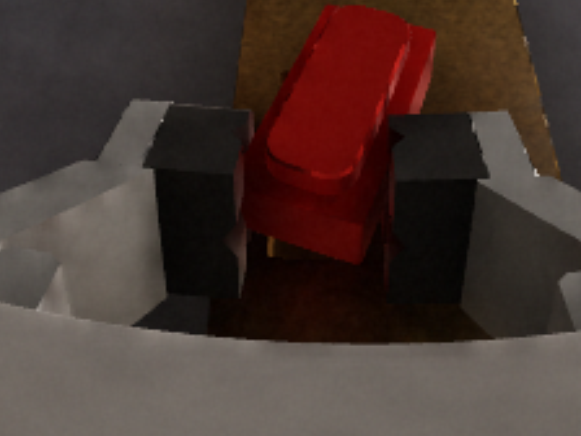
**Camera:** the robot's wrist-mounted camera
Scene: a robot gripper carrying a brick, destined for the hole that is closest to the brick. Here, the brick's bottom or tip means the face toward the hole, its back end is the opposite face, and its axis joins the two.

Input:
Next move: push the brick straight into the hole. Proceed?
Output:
No. Turn the brick 20° counterclockwise, as seen from its back end. Shift the brick 0.1 cm left and 0.4 cm farther from the camera. Then guide it straight in.
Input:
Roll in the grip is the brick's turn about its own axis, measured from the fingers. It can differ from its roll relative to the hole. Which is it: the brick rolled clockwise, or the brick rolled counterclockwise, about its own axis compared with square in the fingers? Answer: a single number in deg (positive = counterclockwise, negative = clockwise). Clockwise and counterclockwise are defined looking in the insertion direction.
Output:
-19
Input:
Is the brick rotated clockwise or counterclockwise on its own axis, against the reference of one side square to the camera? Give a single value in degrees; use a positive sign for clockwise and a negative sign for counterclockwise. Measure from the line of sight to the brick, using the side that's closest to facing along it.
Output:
19
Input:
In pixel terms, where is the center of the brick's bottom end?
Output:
(341, 147)
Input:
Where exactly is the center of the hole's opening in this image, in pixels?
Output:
(336, 157)
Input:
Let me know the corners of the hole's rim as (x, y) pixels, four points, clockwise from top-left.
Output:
(280, 70), (391, 71), (404, 258), (267, 257)
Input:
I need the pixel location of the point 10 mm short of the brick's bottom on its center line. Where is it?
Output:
(342, 102)
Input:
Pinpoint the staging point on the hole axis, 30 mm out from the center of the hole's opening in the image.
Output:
(338, 12)
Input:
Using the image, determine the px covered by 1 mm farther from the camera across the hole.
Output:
5.6
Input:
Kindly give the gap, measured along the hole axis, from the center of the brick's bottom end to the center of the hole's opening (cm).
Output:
0.8 cm
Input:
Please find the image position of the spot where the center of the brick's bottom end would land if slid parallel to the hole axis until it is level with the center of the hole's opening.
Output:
(340, 180)
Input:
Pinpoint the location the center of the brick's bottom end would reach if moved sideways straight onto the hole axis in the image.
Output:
(336, 124)
